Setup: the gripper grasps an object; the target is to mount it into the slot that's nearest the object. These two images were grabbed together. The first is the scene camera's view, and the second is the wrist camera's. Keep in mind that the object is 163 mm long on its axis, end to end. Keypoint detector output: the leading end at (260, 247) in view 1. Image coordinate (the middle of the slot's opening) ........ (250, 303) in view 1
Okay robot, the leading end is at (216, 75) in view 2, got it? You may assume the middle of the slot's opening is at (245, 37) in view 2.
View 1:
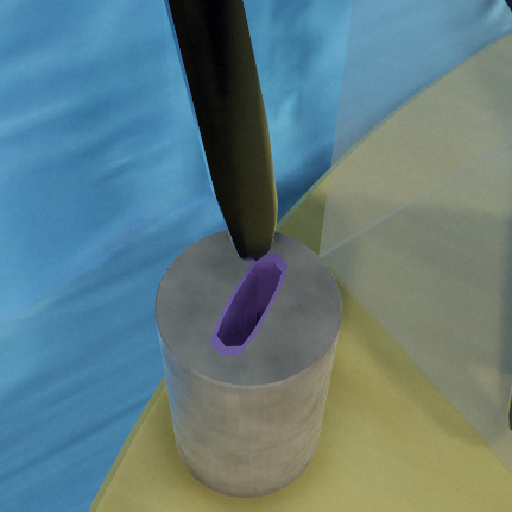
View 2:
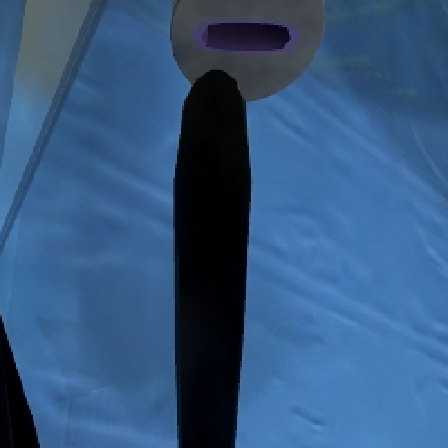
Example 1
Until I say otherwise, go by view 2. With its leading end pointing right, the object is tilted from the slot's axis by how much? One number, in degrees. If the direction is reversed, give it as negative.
0
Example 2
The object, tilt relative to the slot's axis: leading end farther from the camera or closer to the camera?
closer
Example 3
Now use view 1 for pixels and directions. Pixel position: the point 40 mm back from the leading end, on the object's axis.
(216, 30)
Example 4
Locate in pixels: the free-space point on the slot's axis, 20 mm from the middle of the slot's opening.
(251, 227)
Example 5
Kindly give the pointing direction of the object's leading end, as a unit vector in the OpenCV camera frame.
[-0.01, 0.54, 0.84]
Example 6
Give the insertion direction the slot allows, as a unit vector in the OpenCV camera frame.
[-0.15, 0.49, 0.86]
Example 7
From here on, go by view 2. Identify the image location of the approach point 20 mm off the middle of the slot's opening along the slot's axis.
(242, 130)
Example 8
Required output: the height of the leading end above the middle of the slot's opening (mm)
7.7 mm
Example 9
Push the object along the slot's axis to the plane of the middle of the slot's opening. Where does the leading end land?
(218, 40)
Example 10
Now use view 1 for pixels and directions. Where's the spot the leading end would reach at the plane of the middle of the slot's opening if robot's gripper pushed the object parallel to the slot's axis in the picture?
(259, 275)
